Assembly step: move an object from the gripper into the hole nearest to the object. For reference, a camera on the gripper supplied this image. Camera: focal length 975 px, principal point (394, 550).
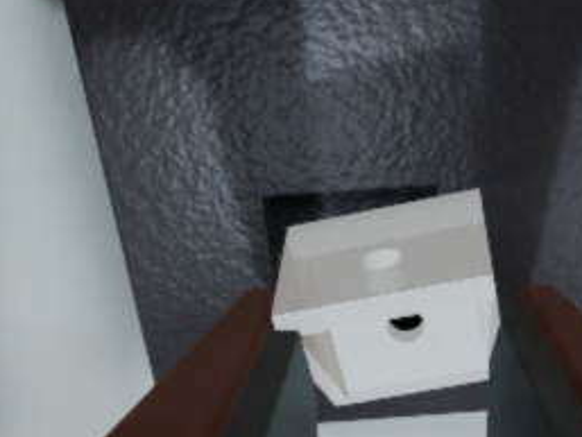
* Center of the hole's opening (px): (356, 277)
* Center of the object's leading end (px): (402, 299)
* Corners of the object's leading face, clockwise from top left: (287, 226), (479, 188), (505, 364), (336, 394)
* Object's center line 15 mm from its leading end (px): (403, 369)
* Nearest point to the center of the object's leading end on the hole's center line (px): (360, 337)
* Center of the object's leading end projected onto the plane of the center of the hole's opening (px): (394, 241)
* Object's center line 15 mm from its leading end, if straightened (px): (411, 364)
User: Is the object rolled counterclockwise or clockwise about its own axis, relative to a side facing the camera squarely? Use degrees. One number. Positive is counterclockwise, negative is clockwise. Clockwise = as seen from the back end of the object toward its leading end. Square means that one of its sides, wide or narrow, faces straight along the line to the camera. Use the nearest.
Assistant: +11
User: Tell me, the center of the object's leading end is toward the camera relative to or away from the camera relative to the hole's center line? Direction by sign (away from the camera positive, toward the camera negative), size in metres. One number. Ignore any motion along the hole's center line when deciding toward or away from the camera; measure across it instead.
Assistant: -0.0043
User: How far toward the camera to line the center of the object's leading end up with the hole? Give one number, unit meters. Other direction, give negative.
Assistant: -0.0043
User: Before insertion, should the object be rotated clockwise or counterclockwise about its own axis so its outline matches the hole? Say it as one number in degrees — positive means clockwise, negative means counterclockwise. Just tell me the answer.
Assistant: +9
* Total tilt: 4°
